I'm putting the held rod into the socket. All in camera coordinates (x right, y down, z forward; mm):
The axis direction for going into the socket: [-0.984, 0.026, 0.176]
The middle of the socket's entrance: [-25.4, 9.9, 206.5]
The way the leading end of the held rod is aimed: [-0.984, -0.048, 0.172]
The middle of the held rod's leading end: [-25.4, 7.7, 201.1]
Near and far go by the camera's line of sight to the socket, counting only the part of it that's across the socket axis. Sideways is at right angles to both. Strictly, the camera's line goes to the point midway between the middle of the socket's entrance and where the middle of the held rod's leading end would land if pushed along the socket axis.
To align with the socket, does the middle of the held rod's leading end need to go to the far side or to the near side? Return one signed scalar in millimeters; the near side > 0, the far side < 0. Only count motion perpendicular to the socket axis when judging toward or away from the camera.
-5.4

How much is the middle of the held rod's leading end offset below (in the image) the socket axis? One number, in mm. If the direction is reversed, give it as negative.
-1.9

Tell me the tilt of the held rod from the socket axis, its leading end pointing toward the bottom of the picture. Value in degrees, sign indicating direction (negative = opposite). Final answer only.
-4.2

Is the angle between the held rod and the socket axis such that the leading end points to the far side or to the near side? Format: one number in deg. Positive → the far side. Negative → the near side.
-0.4
